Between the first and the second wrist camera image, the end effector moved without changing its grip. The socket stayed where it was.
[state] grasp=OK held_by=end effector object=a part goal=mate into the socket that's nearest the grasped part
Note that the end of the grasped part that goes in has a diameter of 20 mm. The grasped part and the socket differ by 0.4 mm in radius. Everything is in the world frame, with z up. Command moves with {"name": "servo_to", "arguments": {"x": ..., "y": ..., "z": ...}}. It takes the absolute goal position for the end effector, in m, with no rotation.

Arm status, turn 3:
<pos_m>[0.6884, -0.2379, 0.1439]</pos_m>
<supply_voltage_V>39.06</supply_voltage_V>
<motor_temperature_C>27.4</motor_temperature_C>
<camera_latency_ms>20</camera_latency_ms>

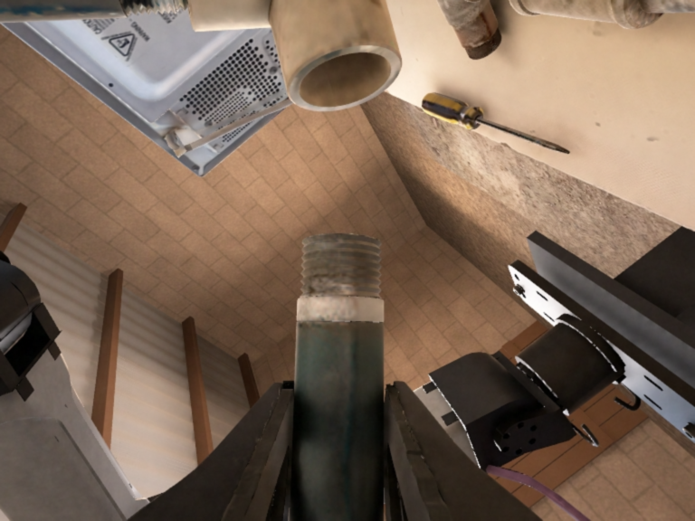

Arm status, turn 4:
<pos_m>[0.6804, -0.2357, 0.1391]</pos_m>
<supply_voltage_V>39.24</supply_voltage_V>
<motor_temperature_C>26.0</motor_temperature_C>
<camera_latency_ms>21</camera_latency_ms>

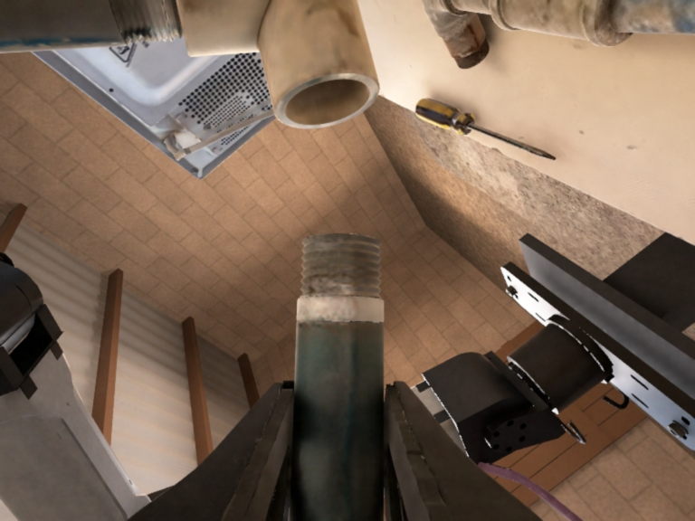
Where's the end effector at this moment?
[0.6804, -0.2357, 0.1391]

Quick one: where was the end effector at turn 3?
[0.6884, -0.2379, 0.1439]
